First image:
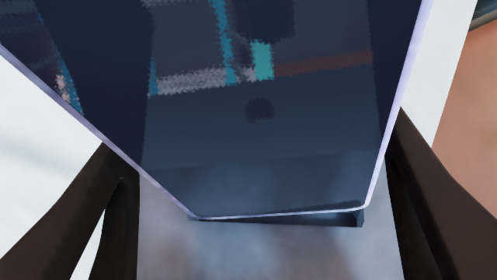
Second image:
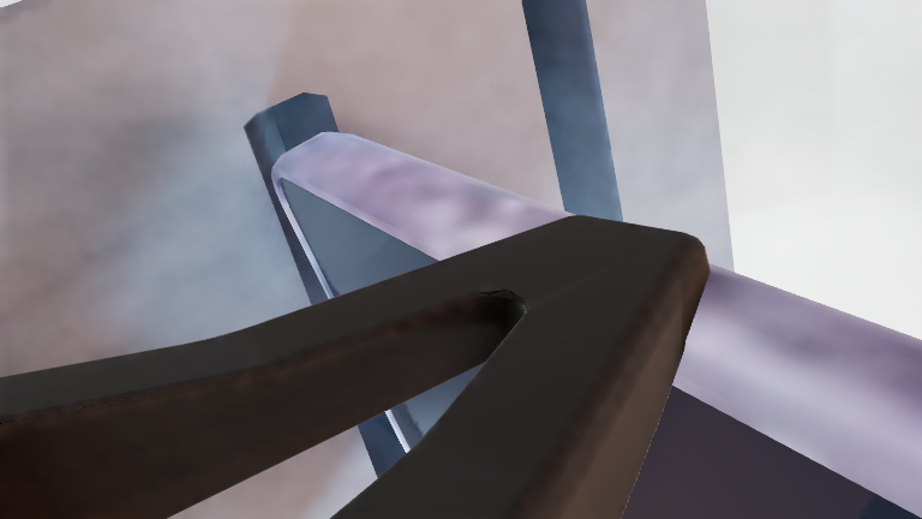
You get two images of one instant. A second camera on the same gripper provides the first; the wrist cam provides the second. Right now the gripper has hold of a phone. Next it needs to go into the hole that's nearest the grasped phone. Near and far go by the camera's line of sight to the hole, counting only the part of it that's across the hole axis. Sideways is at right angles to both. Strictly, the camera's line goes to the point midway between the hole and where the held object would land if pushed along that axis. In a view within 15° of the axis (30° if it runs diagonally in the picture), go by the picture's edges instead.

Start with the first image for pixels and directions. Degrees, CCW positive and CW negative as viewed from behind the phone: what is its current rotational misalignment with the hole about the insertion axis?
5°

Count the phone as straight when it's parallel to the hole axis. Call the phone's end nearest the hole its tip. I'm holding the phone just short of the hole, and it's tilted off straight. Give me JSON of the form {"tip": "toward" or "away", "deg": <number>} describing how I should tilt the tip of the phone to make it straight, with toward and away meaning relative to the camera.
{"tip": "toward", "deg": 3}

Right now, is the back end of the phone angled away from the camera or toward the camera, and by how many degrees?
Toward the camera, 3 degrees

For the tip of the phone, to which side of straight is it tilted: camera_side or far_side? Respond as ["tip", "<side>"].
["tip", "far_side"]

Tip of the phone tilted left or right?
Right

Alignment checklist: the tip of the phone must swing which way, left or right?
left

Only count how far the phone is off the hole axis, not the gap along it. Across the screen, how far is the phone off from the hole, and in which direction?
2.5 mm to the right

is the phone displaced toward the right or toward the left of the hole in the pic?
toward the right
